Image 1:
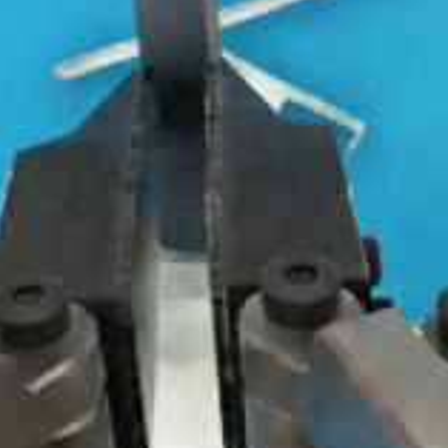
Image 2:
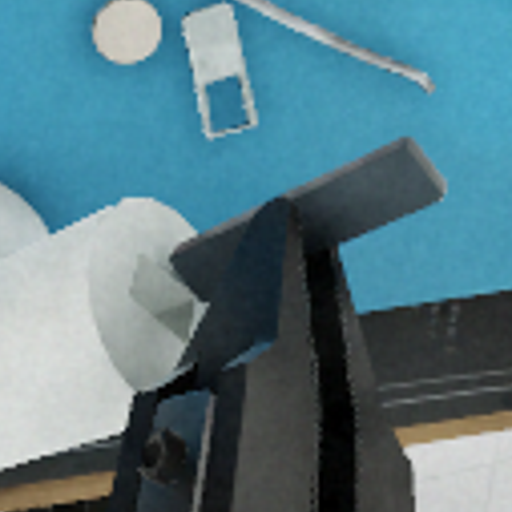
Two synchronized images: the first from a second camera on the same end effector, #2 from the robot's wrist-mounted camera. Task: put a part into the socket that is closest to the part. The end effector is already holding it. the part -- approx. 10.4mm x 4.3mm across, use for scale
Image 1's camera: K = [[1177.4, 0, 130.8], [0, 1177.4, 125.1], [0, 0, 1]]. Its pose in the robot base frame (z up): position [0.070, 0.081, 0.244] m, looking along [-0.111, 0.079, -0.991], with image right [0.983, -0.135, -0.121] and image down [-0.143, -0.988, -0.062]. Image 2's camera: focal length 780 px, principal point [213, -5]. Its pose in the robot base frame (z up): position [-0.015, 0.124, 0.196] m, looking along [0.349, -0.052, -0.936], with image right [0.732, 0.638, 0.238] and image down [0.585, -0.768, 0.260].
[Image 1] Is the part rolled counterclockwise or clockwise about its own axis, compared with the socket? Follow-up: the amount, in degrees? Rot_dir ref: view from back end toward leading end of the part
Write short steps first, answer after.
Across its leading end, its midline runs from [164, 241] to [233, 252]
Matched to the socket, that would run from [161, 248] to [236, 245]
So it's rolled about 19° clockwise
Answer: Clockwise, 19°
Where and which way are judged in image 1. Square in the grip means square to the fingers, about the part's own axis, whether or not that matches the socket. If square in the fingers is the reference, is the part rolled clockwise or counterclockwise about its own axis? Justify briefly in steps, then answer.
Across its leading end, its midline runs from [164, 241] to [233, 252]
Square in the fingers, that would run from [161, 249] to [236, 244]
So it's rolled about 23° clockwise
Answer: Clockwise
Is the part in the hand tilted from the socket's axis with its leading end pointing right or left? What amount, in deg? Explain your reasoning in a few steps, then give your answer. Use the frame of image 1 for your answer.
Leading end at [198, 247]
30 mm back along its center line: [178, 46]
If it were straight, that would be at [192, 45]
The difference has a component of 13.7 px left
At about 7.83 px/mm, that's 13.7 / 7.83 = 1.7 mm
Its back end leans asin(1.7 / 30) = 3° that way, so its leading end points right
Answer: Right, 3°
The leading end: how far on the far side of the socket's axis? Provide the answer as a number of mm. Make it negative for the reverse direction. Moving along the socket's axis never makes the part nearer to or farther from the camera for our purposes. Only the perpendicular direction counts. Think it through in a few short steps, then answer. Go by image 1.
Image 1: leading end at [198, 247], socket at [181, 281]
Image 2: leading end at [187, 275], socket at [163, 297]
Let g be the gap along the axis, d the offset away from image 1's camera, and s the offset to the right in image 1
s ≈ 2.6 mm
In image 1 it looks 4.6 mm out along the axis: 0.84 g + 0.54 d - 0.01 s = 4.6
In image 2 it looks -2.0 mm across the axis (down is positive): -0.75 d + 0.66 s = -2.0
Solving: g = 2.3 mm, d = 5.0 mm
Answer: +5.0
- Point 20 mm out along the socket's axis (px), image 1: [176, 149]
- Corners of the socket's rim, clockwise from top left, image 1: [130, 262], [237, 264], [236, 300], [122, 298]
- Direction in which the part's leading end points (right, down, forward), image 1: [0.11, 0.90, 0.43]
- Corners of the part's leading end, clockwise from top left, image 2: [175, 244], [209, 290], [200, 306], [164, 259]
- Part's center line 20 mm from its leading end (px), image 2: [273, 235]
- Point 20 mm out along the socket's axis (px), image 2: [255, 260]
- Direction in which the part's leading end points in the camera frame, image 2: [-0.72, 0.50, 0.48]
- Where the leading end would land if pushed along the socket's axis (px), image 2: [177, 279]
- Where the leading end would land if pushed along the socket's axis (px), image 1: [199, 261]
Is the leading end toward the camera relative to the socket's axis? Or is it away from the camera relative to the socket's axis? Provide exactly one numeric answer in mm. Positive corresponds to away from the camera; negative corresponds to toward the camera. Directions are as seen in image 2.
+5.1
